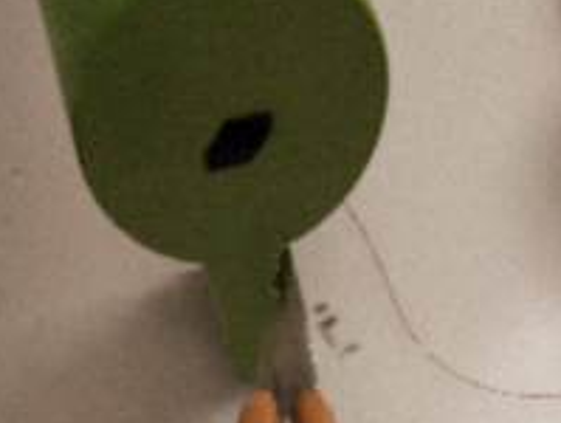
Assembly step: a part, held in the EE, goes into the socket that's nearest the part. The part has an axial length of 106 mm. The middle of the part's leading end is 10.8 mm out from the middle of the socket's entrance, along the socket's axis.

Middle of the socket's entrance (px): x=238, y=142
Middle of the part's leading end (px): x=285, y=236
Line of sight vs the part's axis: 49 deg
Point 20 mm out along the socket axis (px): x=274, y=265
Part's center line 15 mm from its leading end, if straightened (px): x=312, y=325
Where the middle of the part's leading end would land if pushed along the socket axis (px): x=267, y=174

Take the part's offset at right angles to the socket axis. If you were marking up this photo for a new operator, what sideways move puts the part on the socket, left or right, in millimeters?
Left, 2.7 mm

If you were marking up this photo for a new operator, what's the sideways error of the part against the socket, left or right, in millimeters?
Right, 2.7 mm

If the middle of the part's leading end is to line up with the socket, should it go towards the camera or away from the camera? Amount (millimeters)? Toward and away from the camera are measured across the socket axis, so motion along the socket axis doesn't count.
6.8 mm towards

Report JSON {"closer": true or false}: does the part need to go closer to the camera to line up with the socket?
{"closer": true}

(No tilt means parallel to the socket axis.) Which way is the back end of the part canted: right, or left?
It's canted left.

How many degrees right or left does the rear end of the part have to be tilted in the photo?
14° right.
